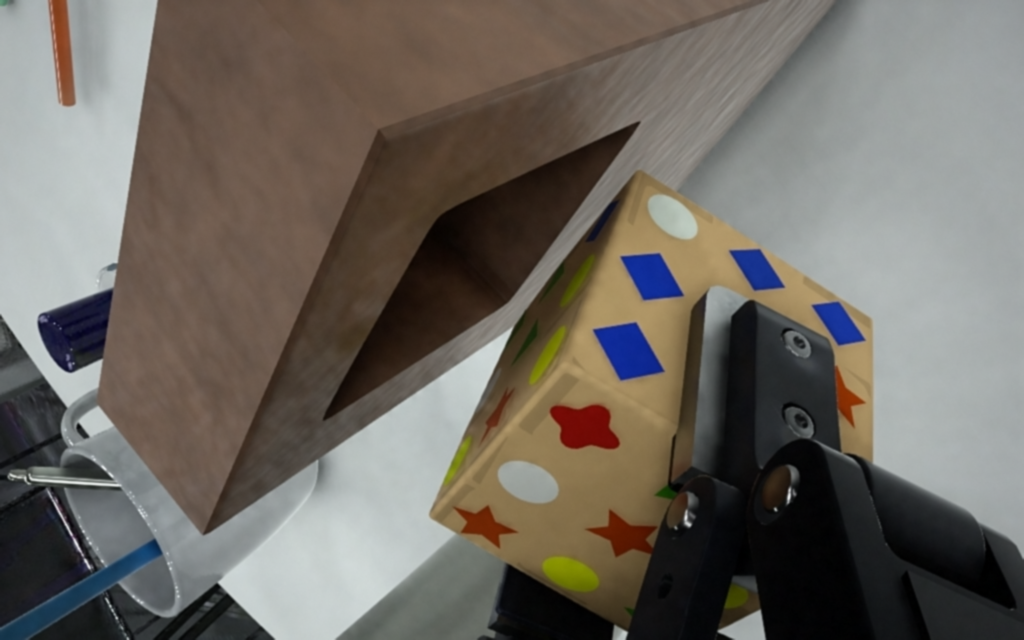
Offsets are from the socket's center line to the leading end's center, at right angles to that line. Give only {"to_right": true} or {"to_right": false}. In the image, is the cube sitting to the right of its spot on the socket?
{"to_right": false}
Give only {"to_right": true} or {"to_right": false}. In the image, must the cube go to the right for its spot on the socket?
{"to_right": true}
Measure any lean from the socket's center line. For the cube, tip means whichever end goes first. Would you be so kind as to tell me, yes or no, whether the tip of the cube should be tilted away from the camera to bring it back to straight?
Yes
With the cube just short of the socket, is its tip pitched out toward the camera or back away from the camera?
Out toward the camera
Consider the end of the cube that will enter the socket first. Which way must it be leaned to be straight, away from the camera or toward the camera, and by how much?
Away from the camera, 16°
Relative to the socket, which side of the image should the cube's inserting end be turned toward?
Right
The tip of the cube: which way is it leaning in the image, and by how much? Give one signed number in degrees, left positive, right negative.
15°
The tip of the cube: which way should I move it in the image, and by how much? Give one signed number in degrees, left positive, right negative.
-15°
